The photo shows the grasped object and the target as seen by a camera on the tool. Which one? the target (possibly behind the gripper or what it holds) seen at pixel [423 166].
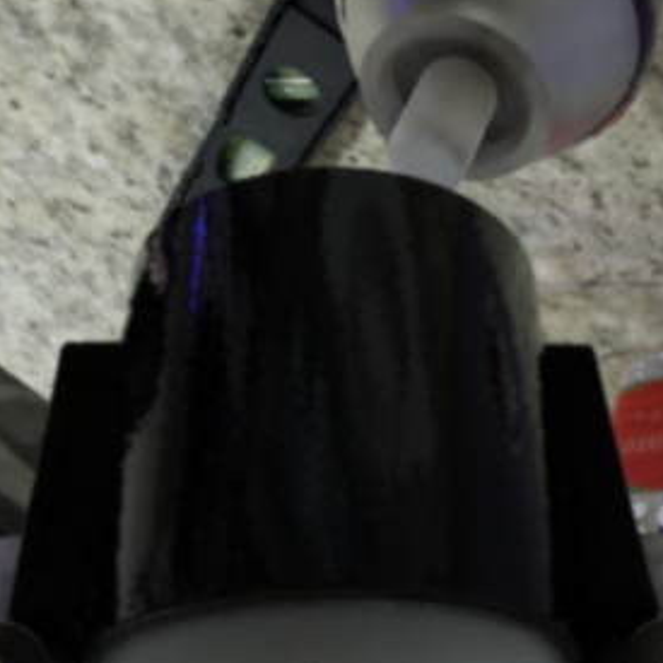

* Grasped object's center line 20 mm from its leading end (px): (333, 447)
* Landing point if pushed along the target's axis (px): (402, 164)
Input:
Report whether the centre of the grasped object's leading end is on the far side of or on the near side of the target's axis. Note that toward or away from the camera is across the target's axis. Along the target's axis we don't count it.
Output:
Far side
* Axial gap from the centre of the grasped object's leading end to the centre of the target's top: 28.0 mm
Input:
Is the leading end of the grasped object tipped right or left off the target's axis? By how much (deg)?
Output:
21° left
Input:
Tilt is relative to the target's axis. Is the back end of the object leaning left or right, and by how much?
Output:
Right, 21°
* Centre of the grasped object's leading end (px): (332, 310)
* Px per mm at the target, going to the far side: 5.0
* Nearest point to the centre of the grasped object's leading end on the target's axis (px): (355, 314)
